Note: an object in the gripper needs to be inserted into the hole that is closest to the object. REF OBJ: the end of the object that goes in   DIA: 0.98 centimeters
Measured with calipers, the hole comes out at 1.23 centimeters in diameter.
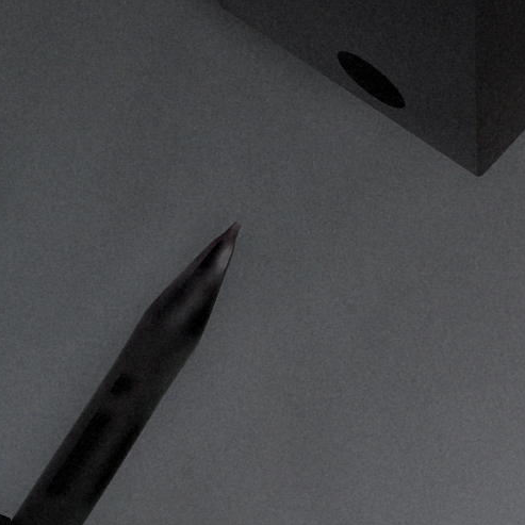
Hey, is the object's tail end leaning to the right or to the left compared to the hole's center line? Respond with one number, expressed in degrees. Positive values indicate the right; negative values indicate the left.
+9
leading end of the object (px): (238, 222)
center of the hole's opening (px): (370, 80)
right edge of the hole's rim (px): (404, 107)
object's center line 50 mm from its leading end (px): (70, 482)
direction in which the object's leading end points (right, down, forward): [0.53, -0.84, -0.12]
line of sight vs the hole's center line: 75 degrees
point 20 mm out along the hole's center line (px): (278, 185)
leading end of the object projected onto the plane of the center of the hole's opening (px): (363, 81)
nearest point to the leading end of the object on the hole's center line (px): (242, 225)
